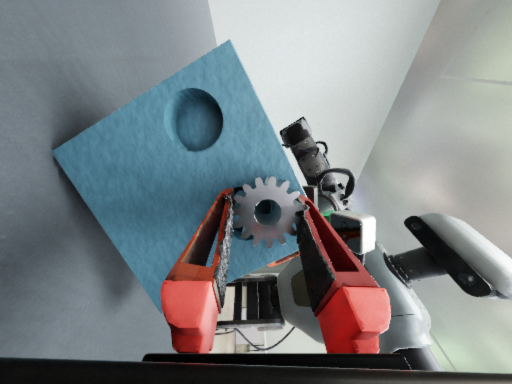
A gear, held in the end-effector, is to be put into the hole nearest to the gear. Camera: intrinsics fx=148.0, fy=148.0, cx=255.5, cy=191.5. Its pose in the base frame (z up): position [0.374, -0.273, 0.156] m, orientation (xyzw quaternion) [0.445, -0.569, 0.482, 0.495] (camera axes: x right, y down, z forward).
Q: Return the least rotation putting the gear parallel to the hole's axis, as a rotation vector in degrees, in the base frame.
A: [-2, 0, 1]
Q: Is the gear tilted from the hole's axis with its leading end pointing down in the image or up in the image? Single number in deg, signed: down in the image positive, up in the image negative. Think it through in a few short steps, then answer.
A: Leading end at [264, 204]
20 mm back along its center line: [266, 210]
If it were straight, that would be at [265, 211]
The difference has a component of 0.8 px up in the image
At about 1.62 px/mm, that's 0.8 / 1.62 = 0.5 mm
Its tail end leans asin(0.5 / 20) = 1° that way, so its leading end points down in the image
Answer: 1
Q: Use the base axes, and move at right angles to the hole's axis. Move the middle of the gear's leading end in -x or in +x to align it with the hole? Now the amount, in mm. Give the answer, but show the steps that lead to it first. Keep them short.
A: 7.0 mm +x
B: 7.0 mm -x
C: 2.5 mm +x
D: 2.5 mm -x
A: Move right ≈ -15.4 mm, along [-0.11, 0.00, 0.99]
Move down in the image ≈ 8.8 mm, along [-0.99, 0.00, -0.11]
x: -15.4 × -0.11 + 8.8 × -0.99 = -7.0 mm
Answer: B
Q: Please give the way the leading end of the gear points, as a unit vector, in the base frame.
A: [-0.02, -1.00, -0.04]
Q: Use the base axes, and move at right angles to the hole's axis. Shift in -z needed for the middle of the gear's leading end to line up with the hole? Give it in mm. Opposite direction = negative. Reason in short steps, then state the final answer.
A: Move right ≈ -15.4 mm, along [-0.11, 0.00, 0.99]
Move down in the image ≈ 8.8 mm, along [-0.99, 0.00, -0.11]
z: -15.4 × 0.99 + 8.8 × -0.11 = -16.2 mm
Answer: 16.2
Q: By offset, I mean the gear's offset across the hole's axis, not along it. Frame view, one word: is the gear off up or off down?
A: up
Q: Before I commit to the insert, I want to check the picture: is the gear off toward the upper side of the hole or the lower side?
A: It's off toward the upper side in the picture.
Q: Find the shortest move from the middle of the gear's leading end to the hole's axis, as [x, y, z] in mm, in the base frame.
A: [-7.0, 0.0, -16.3]
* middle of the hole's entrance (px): [244, 214]
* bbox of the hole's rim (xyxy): [216, 186, 272, 240]
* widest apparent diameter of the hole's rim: 55 px
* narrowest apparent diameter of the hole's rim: 54 px
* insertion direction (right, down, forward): [0.03, -0.14, 0.99]
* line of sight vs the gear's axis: 12°
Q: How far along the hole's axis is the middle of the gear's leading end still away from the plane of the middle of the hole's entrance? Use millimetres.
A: Can't tell exactly at this size: about 0 to 10 mm. A closer look would settle it.
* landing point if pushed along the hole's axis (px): [264, 203]
